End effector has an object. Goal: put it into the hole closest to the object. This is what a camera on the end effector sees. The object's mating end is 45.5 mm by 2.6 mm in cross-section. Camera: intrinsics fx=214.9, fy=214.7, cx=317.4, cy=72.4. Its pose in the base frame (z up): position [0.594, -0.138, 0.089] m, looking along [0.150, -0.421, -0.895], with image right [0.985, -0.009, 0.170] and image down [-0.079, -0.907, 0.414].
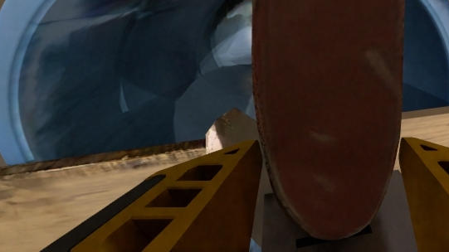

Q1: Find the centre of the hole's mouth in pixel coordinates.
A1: (334, 236)
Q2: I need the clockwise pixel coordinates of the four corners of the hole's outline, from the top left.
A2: (295, 239), (369, 224), (372, 232), (295, 248)
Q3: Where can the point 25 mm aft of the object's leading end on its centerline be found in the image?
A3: (329, 214)
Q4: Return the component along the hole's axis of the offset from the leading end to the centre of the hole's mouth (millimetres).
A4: 1
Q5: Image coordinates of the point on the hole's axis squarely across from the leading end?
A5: (334, 234)
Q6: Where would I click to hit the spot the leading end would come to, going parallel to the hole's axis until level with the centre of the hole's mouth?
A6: (328, 238)
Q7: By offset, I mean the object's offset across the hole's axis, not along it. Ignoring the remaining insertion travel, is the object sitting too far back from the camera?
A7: No.
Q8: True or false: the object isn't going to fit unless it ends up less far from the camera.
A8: False
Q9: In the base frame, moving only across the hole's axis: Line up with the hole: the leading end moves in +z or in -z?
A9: -z
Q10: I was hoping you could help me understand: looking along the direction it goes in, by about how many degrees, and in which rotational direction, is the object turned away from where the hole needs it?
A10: 12° clockwise
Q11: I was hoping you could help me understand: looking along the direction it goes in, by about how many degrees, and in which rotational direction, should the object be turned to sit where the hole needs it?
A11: 12° counterclockwise
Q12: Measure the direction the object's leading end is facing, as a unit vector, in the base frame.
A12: [0.02, -1.00, -0.07]
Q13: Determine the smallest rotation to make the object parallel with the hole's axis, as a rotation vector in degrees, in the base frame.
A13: [-4, 0, -1]
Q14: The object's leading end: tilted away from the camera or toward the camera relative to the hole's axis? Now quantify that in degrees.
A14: 4° away
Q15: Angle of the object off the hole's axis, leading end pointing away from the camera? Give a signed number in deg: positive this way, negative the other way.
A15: 4
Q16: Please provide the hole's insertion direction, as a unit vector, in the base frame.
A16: [0.00, -1.00, 0.00]
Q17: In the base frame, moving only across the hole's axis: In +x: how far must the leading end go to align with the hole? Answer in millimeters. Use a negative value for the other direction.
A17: 4
